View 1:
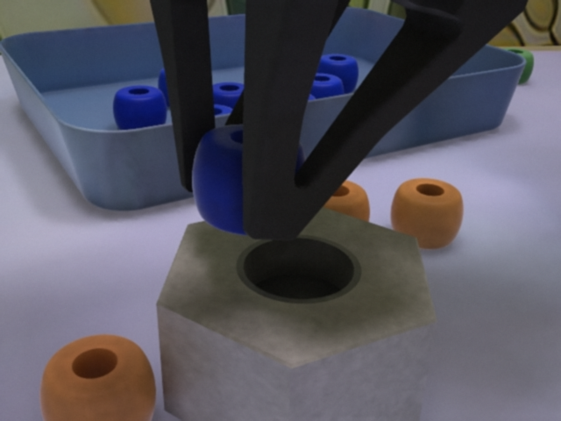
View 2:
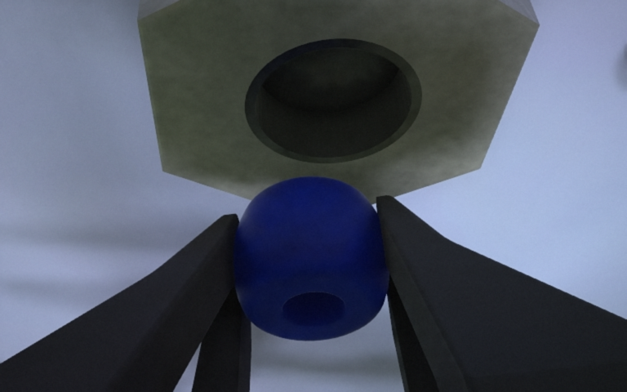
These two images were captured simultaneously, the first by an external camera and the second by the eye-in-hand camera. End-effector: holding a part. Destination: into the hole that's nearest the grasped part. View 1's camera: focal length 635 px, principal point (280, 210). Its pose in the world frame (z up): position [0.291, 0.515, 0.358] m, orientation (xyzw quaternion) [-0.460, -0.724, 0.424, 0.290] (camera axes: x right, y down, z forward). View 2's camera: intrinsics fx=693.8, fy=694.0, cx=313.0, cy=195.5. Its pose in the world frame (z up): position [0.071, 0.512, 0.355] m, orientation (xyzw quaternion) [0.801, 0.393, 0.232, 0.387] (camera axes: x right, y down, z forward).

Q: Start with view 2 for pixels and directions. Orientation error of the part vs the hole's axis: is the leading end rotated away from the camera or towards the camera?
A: Away
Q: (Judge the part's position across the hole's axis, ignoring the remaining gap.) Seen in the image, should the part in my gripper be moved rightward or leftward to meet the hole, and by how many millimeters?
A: Rightward, 6.7 mm
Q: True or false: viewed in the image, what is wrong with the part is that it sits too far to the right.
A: False
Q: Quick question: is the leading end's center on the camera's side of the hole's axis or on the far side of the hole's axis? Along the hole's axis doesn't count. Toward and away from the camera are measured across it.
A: Far side
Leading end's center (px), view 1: (246, 216)
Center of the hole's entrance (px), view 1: (298, 266)
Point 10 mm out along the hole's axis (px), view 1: (300, 234)
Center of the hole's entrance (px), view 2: (333, 107)
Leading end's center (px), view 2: (308, 215)
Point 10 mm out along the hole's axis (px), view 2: (338, 147)
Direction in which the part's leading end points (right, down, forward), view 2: [-0.05, -0.75, 0.65]
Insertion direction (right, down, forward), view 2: [-0.07, -0.80, 0.59]
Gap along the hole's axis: 15.7 mm
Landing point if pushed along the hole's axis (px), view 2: (303, 152)
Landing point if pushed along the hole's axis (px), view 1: (246, 267)
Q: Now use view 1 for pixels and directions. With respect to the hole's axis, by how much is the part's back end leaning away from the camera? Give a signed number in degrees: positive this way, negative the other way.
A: 3
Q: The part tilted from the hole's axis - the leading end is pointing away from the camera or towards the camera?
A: Towards
